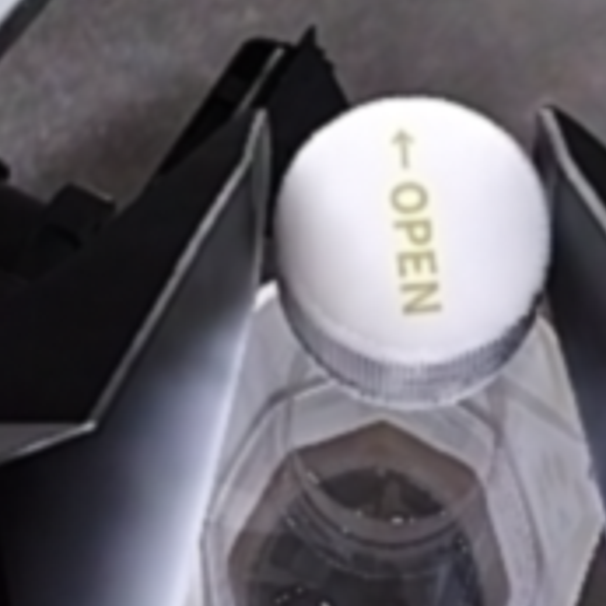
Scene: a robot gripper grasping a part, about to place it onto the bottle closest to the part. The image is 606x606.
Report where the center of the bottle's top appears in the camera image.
(397, 392)

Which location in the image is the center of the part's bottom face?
(409, 271)

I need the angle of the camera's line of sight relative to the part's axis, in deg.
21

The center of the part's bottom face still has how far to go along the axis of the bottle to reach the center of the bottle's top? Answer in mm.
Hard to tell from nearly end-on: probably 0 to 13 mm. A look from the side would settle it.

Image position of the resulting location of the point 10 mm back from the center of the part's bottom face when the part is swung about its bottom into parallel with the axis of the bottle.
(413, 237)

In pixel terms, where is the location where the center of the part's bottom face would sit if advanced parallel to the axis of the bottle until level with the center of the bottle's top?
(408, 279)

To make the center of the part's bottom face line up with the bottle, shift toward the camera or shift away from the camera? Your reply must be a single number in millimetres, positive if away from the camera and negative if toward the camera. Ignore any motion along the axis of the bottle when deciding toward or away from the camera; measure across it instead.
-12.5

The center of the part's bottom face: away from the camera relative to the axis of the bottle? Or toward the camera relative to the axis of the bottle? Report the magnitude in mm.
12.5 mm away

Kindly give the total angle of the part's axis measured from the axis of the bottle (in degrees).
1
